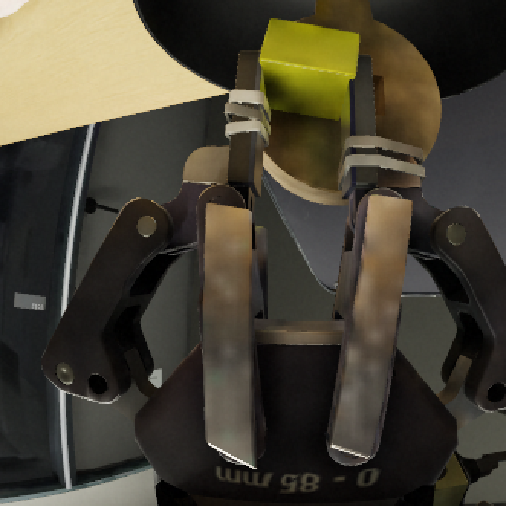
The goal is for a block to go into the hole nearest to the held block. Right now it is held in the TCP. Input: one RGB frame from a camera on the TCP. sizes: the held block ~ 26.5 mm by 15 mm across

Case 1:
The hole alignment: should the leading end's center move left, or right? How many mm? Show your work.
Leading end at (303, 95), hole at (347, 93)
Gap along the axis ≈ 2.0 mm
Pushed straight in, it lands at (303, 97)
Its miss has a component of 41.1 px left
Scale that way ≈ 2.87 px/mm
Offset = 41.1 / 2.87 = 14.3 mm
Answer: Right, 14.3 mm
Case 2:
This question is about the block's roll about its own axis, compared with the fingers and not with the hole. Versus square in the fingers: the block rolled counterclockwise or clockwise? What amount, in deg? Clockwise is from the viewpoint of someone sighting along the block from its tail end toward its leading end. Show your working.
Across its leading end, its midline runs from (265, 88) to (341, 101)
Square in the fingers, that would run from (264, 93) to (342, 97)
So it's rolled about 8° clockwise
Answer: Clockwise, 8°
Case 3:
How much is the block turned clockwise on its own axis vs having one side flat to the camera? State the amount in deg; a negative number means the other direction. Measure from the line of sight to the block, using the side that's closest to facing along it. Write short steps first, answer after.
Across its leading end, its midline runs from (265, 88) to (341, 101)
Square to the camera, that would run from (265, 89) to (341, 101)
So it's rolled about 1° clockwise
Answer: +1
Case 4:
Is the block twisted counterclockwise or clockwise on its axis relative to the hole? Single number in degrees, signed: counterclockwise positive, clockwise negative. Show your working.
Across its leading end, its midline runs from (265, 88) to (341, 101)
Matched to the hole, that would run from (264, 93) to (342, 97)
So it's rolled about 8° clockwise
Answer: -8
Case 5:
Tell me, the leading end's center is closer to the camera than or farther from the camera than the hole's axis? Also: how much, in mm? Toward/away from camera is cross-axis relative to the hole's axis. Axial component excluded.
Closer, 6.5 mm
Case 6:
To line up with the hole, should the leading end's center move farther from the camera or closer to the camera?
Farther
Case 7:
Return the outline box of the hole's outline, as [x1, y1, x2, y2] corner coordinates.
[308, 71, 385, 115]
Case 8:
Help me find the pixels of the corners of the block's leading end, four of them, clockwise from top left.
(269, 70), (344, 83), (339, 121), (261, 107)
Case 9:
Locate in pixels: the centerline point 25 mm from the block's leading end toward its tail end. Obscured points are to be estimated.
(310, 54)
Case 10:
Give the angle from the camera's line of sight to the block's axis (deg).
28°
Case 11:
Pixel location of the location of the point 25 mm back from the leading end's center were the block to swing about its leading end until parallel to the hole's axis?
(310, 57)
